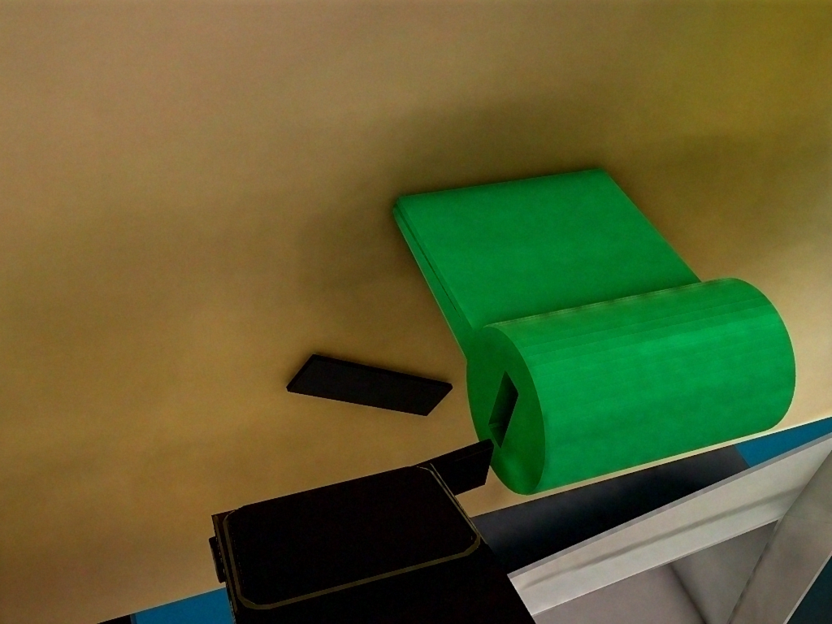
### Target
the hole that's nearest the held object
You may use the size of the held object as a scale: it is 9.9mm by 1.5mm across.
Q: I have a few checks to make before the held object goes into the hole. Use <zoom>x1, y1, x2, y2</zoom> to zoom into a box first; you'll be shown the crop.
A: <zoom>330, 324, 630, 624</zoom>
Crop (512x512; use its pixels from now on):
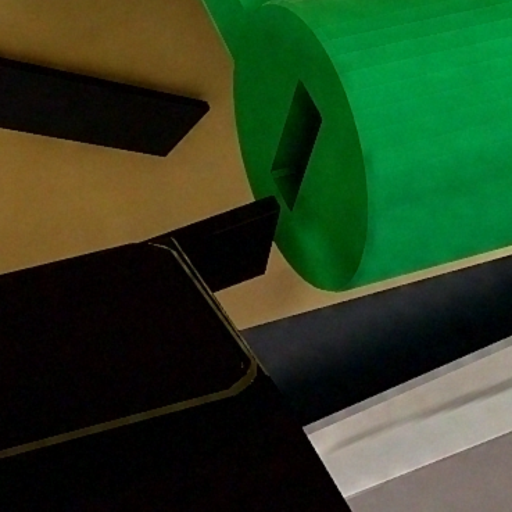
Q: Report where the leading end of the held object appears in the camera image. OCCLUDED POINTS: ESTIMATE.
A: (269, 235)
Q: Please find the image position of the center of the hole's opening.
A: (295, 147)
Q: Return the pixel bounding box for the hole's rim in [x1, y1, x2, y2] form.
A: [270, 77, 322, 213]
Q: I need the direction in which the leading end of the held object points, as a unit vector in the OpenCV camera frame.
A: [0.91, -0.27, 0.31]
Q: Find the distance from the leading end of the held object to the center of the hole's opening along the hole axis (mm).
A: 5
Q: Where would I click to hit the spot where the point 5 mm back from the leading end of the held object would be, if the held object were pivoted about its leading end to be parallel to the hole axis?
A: (212, 249)
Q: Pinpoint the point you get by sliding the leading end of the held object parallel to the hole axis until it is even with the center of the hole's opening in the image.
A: (330, 219)
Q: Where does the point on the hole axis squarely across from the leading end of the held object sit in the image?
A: (235, 161)
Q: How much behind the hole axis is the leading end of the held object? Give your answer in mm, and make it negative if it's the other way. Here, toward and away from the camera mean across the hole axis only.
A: -3
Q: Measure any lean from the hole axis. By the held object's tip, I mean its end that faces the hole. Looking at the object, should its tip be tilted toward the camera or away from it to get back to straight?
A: away
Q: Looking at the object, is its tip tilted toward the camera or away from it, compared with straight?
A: toward
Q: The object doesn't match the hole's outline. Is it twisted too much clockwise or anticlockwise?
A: clockwise
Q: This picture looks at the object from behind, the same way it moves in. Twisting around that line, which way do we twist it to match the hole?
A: Counterclockwise.
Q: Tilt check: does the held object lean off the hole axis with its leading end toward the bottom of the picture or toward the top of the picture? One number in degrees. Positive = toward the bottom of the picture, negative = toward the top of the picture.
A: -5
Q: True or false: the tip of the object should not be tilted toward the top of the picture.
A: True
